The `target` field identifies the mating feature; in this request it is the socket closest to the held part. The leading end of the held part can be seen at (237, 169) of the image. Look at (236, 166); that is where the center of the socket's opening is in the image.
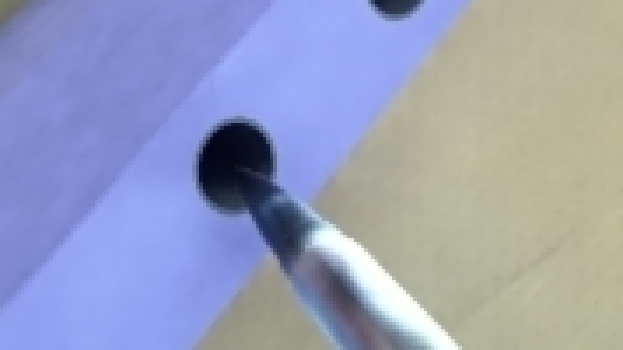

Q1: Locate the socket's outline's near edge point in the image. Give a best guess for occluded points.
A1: (200, 157)
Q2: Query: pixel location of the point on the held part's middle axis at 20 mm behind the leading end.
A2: (294, 234)
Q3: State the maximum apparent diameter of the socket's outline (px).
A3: 88
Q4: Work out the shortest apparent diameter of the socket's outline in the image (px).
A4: 72
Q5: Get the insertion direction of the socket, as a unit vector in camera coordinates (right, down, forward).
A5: [-0.63, -0.10, 0.77]
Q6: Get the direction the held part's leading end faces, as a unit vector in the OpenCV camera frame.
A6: [-0.39, -0.32, 0.86]
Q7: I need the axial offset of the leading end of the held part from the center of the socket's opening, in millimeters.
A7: 1.1
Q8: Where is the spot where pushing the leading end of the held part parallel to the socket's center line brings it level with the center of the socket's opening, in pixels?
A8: (232, 167)
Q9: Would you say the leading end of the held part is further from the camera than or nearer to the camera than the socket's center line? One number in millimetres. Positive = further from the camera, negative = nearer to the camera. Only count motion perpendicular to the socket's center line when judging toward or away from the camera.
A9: -0.5
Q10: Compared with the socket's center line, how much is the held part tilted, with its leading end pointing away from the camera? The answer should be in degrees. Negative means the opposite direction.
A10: 11
